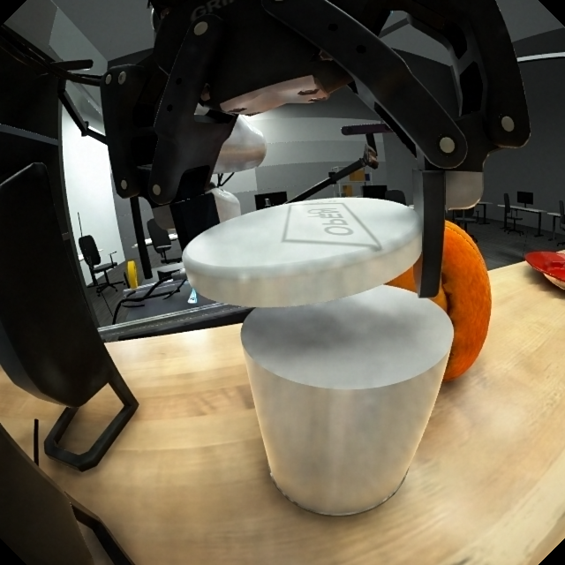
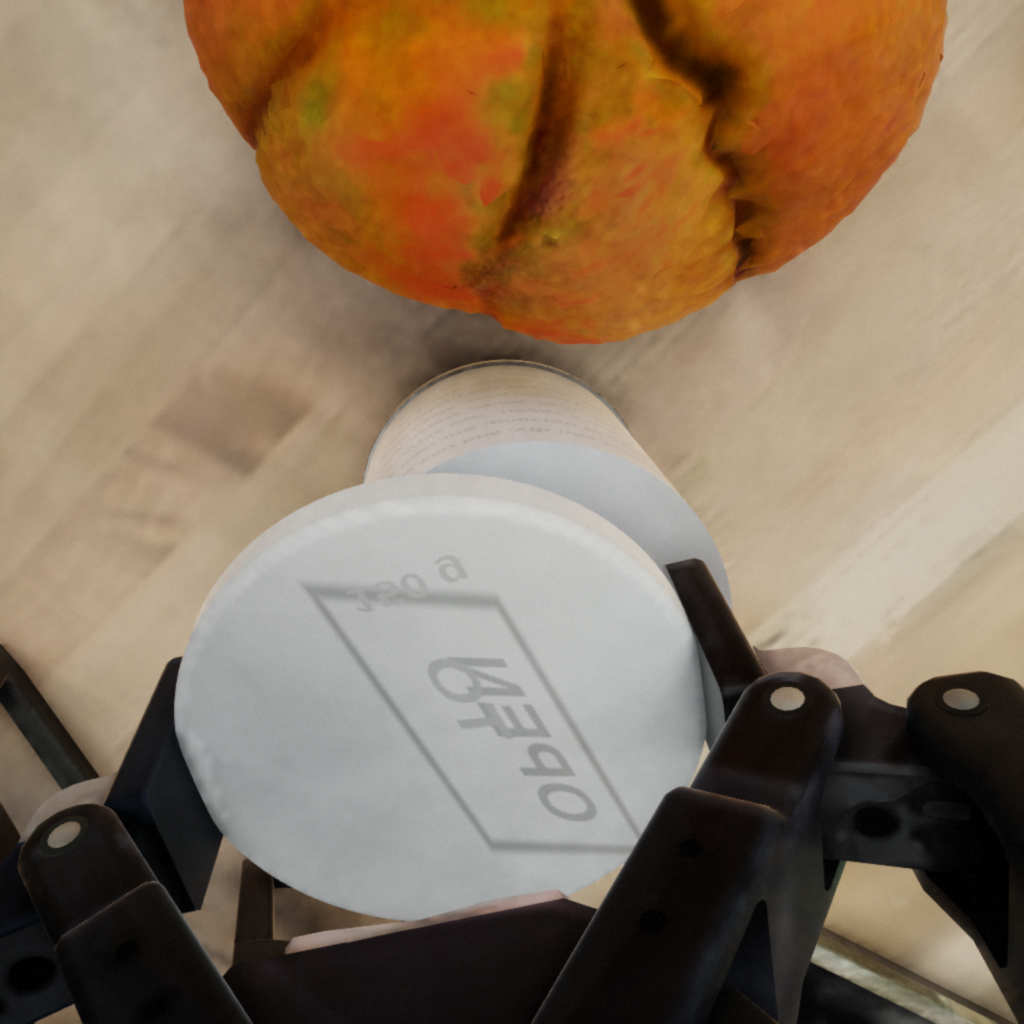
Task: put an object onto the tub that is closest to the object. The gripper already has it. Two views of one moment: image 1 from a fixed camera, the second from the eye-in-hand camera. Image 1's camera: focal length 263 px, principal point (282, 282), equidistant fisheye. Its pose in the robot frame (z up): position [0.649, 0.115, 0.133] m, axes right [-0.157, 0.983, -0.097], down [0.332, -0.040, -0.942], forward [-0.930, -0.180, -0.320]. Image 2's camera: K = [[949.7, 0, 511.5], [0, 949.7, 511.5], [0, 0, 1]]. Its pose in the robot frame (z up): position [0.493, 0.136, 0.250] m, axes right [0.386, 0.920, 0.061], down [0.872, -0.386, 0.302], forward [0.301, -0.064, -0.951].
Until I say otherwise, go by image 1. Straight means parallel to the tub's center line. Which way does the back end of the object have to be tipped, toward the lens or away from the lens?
Away from the lens
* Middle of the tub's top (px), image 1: (347, 317)
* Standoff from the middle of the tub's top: 25 mm
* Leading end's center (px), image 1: (302, 244)
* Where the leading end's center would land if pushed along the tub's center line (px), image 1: (307, 309)
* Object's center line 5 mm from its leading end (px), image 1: (300, 230)
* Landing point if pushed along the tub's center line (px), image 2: (446, 635)
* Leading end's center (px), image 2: (445, 702)
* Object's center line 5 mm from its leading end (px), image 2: (445, 723)
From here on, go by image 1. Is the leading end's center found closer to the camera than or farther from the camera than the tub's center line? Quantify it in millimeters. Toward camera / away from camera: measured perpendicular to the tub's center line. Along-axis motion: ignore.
Farther, 7 mm
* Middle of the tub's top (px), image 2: (534, 636)
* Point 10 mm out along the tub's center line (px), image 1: (347, 290)
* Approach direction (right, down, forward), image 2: [-0.06, -0.30, 0.95]
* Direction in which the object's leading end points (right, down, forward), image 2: [-0.06, -0.44, 0.90]
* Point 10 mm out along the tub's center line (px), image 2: (538, 661)
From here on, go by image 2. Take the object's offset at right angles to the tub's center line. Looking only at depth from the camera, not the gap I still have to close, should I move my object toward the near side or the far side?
Toward the far side.
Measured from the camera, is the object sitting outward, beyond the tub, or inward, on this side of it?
Inward
